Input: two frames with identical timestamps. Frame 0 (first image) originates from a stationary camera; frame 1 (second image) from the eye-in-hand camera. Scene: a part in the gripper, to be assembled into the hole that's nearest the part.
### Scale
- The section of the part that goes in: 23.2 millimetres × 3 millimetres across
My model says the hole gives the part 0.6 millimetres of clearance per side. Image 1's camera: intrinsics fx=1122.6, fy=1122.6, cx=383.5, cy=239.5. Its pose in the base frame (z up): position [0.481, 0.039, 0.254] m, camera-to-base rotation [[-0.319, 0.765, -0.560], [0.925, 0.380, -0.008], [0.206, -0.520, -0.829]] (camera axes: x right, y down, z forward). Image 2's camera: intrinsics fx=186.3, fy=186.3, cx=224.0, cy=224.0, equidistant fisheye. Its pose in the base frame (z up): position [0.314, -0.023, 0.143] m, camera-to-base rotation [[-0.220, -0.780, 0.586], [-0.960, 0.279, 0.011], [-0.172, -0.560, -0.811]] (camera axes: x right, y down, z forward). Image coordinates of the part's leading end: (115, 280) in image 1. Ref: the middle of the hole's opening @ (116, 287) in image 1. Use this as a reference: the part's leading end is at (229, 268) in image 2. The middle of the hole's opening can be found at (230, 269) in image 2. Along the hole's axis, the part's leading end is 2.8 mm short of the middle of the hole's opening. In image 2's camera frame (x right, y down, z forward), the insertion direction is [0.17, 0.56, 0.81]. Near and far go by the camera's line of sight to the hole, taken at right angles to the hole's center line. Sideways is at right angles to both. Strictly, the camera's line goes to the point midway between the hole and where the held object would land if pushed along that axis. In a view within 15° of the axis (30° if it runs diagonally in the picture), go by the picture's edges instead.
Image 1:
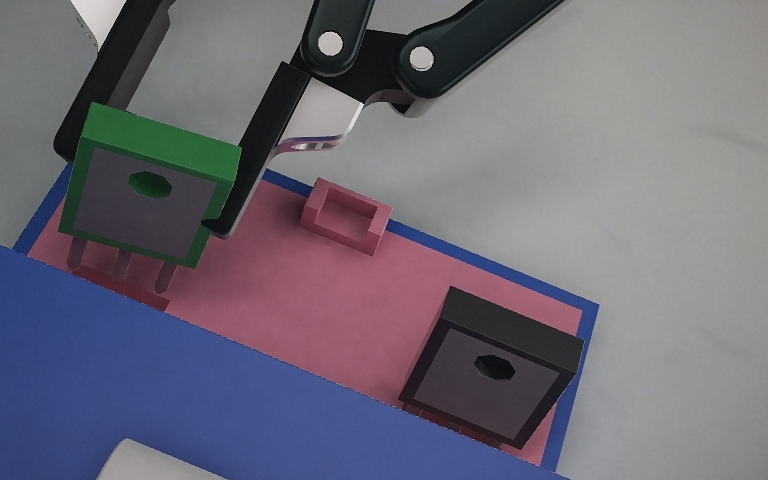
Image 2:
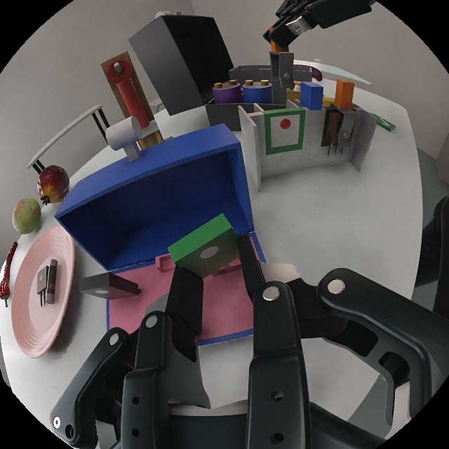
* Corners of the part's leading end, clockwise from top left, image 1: (69, 264), (162, 289), (161, 296), (67, 271)
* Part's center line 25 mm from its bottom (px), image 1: (135, 222)
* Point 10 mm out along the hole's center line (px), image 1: (117, 265)
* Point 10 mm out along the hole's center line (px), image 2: (227, 264)
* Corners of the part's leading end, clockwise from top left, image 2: (216, 275), (242, 258), (244, 261), (217, 277)
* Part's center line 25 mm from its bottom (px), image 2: (218, 257)
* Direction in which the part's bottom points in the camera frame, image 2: [0.28, 0.45, 0.85]
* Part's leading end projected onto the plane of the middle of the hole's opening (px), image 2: (230, 269)
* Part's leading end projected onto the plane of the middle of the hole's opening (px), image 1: (115, 286)
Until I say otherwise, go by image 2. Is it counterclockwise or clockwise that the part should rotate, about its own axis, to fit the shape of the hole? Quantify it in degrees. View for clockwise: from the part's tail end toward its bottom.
13° clockwise
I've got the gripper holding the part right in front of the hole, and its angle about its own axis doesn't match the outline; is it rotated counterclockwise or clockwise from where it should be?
It's rotated 13° counterclockwise from where it should be.
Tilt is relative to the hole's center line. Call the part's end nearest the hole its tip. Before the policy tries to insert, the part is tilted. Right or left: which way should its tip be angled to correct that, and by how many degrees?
Left, 8 degrees
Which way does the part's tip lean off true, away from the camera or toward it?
Away
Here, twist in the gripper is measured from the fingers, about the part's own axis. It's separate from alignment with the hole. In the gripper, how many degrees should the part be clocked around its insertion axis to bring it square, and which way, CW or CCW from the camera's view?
14° CW
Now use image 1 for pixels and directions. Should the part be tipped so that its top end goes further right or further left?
left
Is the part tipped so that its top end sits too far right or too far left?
right
